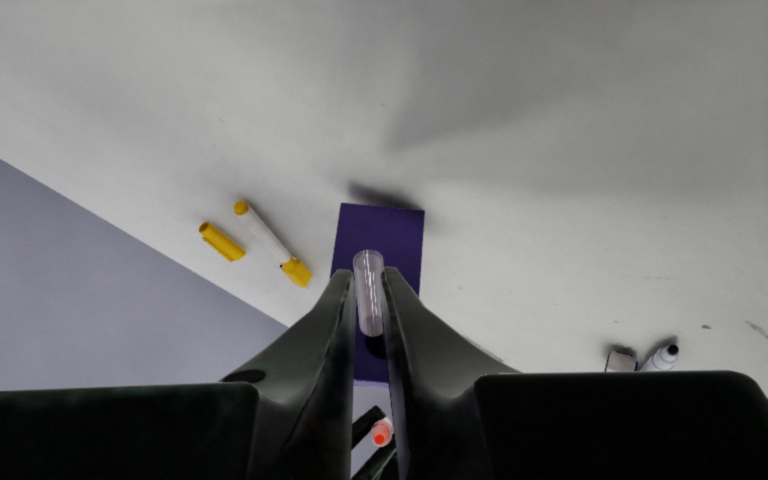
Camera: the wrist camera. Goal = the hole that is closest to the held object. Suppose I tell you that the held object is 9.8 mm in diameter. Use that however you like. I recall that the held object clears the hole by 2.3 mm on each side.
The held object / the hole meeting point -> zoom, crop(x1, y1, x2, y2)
crop(290, 250, 430, 390)
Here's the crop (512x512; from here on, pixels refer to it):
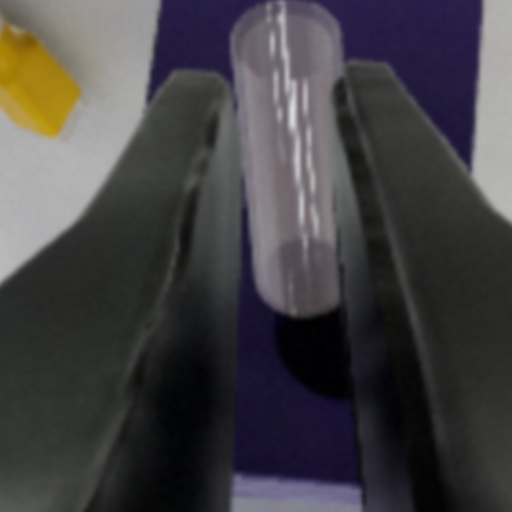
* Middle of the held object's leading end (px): [305, 274]
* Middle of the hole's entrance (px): [345, 326]
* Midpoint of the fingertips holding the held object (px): [286, 50]
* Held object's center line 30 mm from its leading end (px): [288, 74]
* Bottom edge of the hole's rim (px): [346, 400]
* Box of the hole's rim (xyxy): [273, 255, 417, 400]
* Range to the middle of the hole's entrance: 17.4 cm
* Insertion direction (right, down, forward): [-0.02, 0.39, 0.92]
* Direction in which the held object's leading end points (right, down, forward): [0.03, 0.70, 0.71]
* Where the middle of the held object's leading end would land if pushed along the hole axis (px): [305, 285]
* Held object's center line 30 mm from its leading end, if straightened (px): [305, 193]
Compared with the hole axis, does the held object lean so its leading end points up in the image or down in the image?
Down
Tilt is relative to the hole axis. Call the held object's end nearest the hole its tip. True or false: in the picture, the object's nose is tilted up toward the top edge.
False
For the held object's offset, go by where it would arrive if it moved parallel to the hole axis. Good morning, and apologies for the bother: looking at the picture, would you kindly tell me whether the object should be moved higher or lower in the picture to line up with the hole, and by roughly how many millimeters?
Lower, by 4.1 mm
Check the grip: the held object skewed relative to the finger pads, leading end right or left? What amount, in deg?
Right, 1°
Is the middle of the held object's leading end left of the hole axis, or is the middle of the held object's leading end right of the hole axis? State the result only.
Left
